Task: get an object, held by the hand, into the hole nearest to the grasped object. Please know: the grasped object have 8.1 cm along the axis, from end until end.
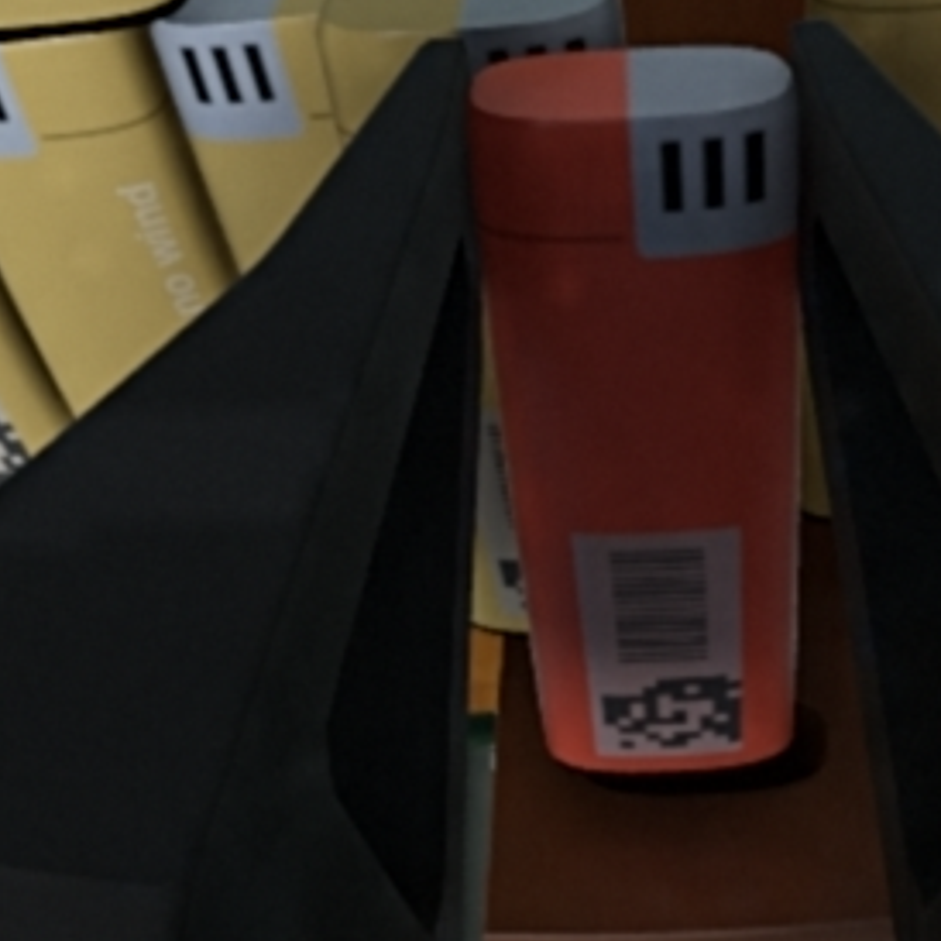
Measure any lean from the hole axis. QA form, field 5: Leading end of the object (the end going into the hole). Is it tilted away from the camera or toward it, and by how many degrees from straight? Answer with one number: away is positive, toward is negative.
-6.0°
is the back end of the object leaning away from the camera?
yes
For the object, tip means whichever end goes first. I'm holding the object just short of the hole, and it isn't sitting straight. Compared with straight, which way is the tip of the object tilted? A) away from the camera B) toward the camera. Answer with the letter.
B
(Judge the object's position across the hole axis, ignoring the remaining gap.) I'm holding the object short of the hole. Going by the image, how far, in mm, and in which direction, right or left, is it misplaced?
3.4 mm, left
